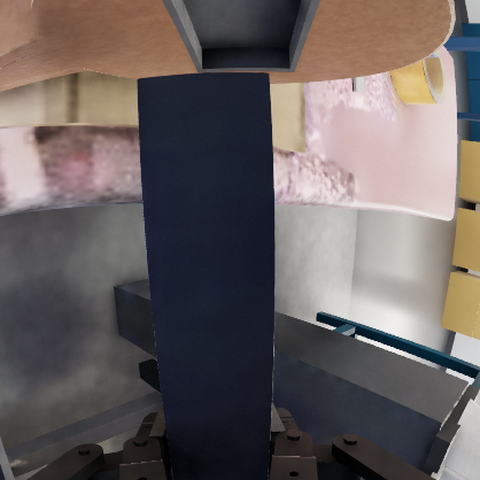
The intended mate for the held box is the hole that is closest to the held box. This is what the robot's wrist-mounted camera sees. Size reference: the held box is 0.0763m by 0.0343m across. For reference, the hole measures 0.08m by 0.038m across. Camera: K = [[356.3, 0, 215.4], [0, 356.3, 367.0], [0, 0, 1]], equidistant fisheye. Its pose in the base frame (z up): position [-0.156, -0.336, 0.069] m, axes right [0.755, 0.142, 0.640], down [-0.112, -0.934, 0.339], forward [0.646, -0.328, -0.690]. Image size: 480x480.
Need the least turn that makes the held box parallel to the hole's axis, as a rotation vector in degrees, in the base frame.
[2, 0, 1]
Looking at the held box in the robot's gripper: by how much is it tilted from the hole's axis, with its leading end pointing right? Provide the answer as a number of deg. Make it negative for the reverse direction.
-1
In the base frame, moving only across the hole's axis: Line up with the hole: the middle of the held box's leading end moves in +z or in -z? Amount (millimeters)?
+z, 18.6 mm
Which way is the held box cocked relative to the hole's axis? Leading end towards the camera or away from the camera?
away
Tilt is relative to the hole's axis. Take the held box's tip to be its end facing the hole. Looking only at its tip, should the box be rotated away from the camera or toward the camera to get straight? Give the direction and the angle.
Toward the camera, 2°
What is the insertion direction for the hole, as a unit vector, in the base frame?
[-0.21, 0.98, 0.00]
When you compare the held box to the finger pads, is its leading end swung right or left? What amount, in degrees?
0 degrees
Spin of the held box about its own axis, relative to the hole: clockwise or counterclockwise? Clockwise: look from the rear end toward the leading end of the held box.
clockwise
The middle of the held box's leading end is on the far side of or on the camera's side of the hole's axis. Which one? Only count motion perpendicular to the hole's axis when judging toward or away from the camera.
far side
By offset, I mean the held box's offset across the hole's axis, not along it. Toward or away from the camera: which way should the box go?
Toward the camera
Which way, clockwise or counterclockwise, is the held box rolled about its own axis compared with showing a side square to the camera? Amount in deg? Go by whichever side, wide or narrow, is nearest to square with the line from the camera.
0 degrees
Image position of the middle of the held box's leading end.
(204,109)
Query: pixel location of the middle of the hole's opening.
(243,30)
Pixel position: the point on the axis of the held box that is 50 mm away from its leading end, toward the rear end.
(210,240)
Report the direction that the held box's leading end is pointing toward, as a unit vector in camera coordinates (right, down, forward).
[-0.04, -0.90, -0.42]
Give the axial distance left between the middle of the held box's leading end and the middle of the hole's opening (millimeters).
27.7 mm
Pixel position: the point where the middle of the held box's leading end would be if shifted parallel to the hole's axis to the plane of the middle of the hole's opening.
(202,44)
